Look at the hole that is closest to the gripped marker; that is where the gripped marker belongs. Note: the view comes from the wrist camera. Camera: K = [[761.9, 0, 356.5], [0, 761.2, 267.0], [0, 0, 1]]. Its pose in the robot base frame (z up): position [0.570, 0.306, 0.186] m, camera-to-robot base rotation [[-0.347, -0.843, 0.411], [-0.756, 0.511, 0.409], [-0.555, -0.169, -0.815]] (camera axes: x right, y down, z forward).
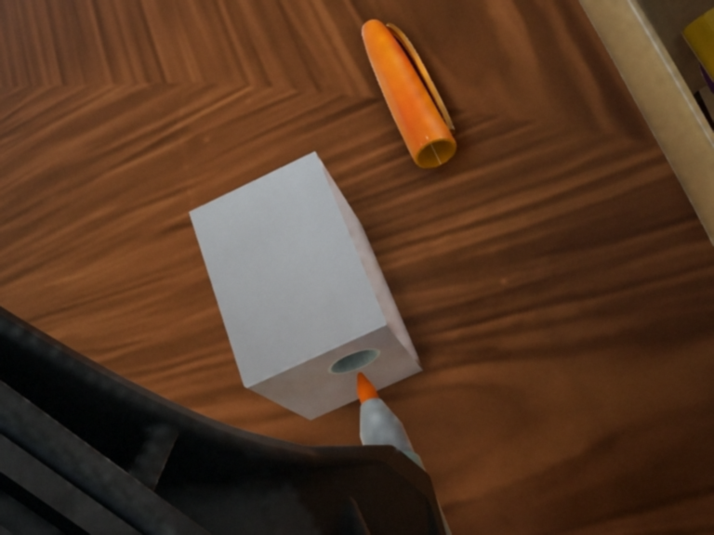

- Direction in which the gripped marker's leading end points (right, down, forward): [-0.30, -0.72, 0.62]
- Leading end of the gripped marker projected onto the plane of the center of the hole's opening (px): [355, 363]
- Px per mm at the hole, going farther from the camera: 1.3

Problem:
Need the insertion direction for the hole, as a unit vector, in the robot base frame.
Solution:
[1.00, 0.00, 0.00]

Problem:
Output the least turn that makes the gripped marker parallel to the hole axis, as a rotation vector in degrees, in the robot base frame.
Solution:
[0, -13, -6]
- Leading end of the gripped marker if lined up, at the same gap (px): [357, 370]
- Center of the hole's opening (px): [354, 361]

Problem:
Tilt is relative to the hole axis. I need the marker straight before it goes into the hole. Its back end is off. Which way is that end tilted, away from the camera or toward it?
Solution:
Toward the camera.

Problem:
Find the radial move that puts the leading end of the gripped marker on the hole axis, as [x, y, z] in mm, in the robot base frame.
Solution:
[0.0, -0.6, 1.4]
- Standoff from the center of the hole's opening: 2.4 mm

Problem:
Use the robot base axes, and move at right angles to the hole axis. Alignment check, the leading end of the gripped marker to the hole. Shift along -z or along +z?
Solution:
+z
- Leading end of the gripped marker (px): [359, 372]
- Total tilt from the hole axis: 14°
